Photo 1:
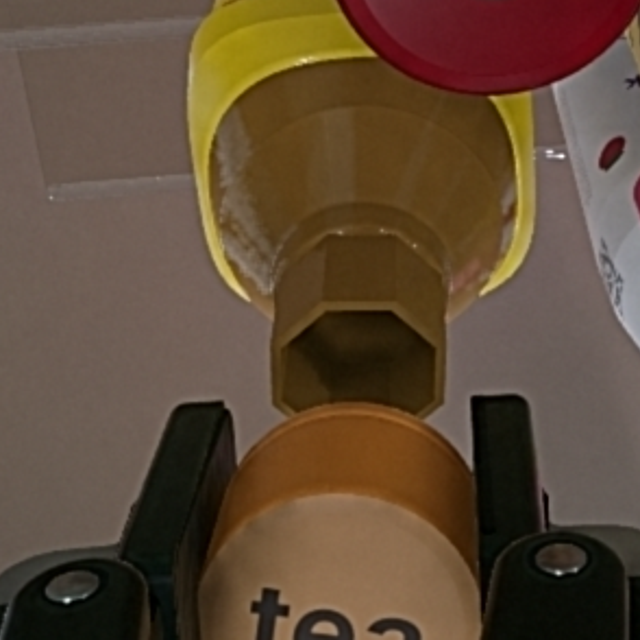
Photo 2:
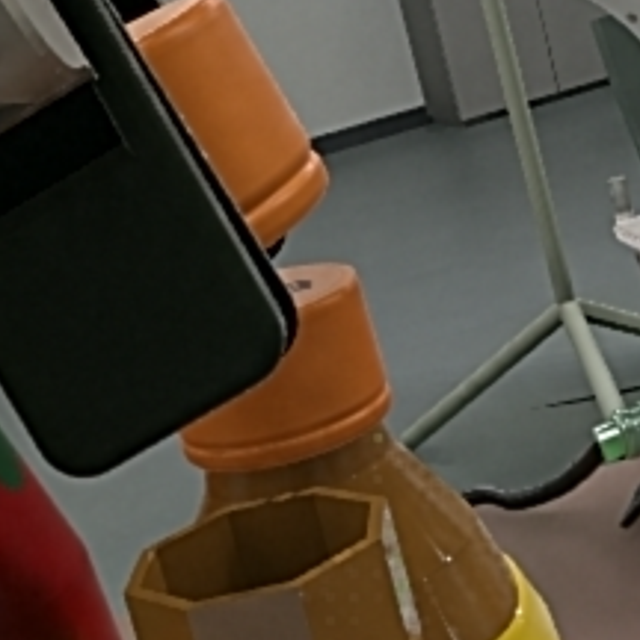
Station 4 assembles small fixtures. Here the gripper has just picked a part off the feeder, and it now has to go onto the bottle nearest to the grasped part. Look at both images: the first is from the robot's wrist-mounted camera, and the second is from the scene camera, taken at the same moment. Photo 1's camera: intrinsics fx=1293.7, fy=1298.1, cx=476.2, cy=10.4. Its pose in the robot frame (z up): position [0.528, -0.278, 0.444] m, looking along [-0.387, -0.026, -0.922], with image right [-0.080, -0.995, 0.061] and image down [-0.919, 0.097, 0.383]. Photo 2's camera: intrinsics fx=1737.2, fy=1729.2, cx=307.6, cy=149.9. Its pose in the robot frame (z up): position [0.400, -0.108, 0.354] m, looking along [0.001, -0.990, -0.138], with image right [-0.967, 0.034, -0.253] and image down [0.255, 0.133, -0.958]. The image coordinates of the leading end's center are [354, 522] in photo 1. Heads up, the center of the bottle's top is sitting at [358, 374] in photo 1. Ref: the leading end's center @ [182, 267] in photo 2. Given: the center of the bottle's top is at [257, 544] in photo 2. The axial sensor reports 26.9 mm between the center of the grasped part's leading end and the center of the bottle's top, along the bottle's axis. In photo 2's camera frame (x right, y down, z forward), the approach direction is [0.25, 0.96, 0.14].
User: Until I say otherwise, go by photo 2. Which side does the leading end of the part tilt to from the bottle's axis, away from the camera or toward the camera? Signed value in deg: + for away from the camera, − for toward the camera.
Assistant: 0.2
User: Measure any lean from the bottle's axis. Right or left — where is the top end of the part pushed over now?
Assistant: It is pushed over to the left.
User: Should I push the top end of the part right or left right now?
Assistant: Right
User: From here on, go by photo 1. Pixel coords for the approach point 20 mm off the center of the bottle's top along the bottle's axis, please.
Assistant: [354, 478]
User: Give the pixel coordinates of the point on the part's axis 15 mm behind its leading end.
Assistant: [343, 597]
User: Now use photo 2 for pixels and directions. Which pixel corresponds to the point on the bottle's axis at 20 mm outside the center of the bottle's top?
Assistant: [200, 340]
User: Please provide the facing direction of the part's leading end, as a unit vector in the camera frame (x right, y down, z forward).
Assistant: [0.48, 0.86, 0.16]
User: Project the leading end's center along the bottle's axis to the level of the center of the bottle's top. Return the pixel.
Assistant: [259, 543]
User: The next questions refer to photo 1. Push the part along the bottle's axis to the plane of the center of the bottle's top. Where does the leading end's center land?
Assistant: [359, 376]
